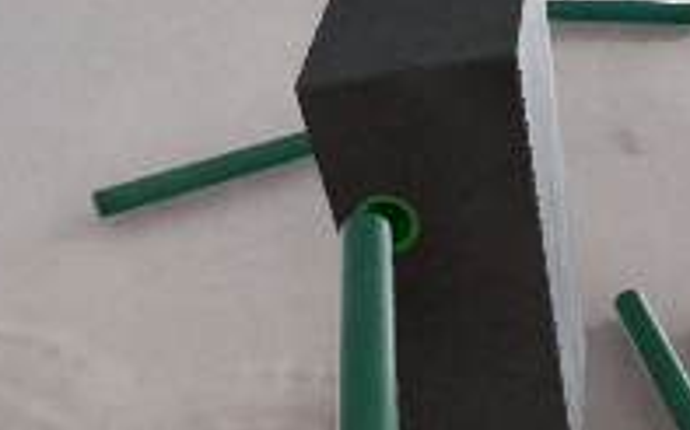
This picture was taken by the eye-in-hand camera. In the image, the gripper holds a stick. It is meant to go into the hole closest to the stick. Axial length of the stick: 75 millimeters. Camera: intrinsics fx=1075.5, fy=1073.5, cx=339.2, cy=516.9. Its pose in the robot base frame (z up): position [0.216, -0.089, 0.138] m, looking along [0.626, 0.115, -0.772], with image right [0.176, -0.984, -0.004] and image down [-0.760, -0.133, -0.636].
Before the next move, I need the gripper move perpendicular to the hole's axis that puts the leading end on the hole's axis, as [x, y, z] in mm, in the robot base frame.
[0.0, -0.2, -8.5]
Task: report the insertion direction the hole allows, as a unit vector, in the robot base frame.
[1.00, 0.00, 0.00]
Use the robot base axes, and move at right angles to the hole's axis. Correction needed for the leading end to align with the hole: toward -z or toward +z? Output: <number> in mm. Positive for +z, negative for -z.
-8.5
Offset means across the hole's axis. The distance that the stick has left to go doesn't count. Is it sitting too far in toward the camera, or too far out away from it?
Too far in toward the camera
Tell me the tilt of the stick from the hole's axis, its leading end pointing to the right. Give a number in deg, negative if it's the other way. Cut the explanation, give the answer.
-10
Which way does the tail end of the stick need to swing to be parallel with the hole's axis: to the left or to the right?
left
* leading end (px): (365, 230)
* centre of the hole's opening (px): (385, 224)
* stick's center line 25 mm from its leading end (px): (367, 415)
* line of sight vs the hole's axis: 36°
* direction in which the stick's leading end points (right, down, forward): [0.01, -0.79, 0.62]
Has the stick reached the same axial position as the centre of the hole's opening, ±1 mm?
no
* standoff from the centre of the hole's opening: 13.3 mm
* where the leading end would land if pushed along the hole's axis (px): (385, 156)
